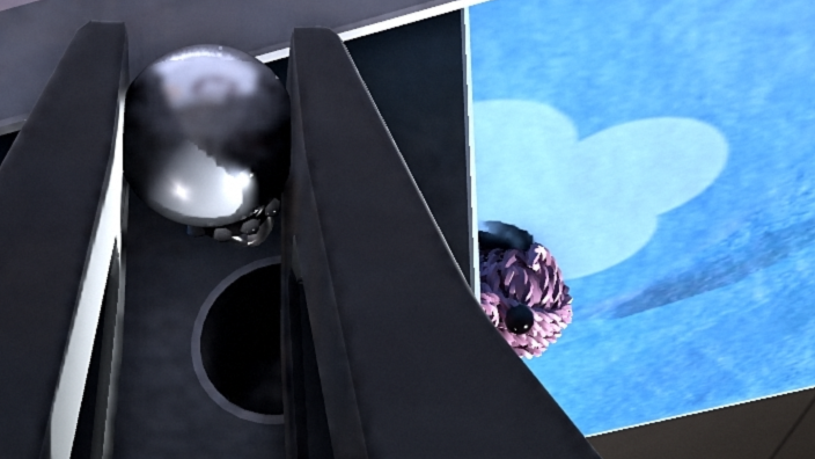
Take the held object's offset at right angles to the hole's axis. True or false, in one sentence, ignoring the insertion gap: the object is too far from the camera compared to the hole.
True, it is too far from the camera.
